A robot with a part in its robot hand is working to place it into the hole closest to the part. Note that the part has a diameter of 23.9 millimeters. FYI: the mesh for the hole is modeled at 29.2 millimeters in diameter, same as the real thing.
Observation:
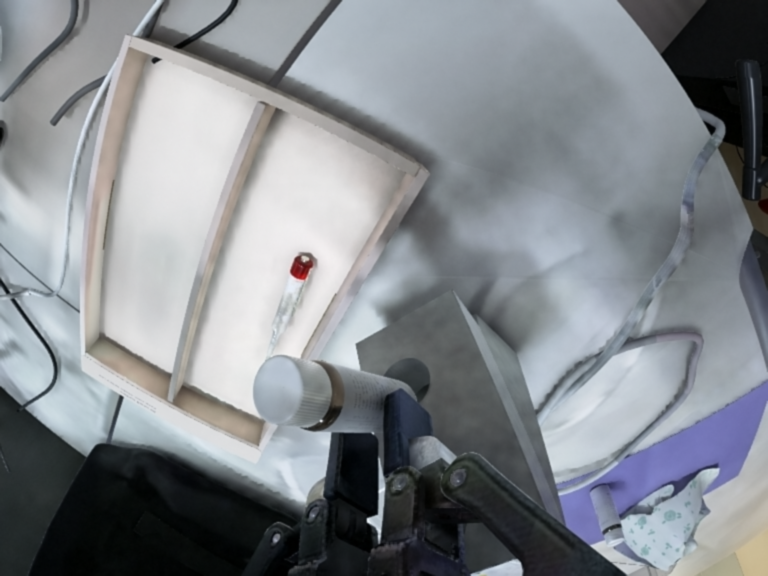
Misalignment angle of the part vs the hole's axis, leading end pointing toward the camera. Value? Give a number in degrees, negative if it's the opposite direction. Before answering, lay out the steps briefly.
Leading end at (395, 406)
50 mm back along its center line: (329, 397)
If it were straight, that would be at (326, 363)
The difference has a component of 18.9 px toward the camera
At about 2.0 px/mm, that's 18.9 / 2.0 = 9.4 mm
Its tail end leans asin(9.4 / 50) = 11° that way, so its leading end points away from the camera
So: -11

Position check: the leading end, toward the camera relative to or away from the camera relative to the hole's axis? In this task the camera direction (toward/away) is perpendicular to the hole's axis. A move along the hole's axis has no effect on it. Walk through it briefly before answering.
Leading end at (395, 406), hole at (404, 383)
Gap along the axis ≈ 17.0 mm
Pushed straight in, it lands at (412, 416)
Its miss has a component of 24.9 px toward the camera
Scale that way ≈ 1.64 px/mm
Offset = 24.9 / 1.64 = 15.2 mm
So: toward

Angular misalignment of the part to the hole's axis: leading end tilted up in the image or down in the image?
up

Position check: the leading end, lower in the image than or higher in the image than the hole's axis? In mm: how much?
11.5 mm lower
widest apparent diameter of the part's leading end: 51 px
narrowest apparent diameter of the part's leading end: 45 px
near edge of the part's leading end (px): (415, 419)
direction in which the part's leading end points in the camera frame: [0.48, 0.31, 0.82]
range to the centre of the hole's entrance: 20.1 cm
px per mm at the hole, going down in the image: 1.9
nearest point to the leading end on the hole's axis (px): (387, 371)
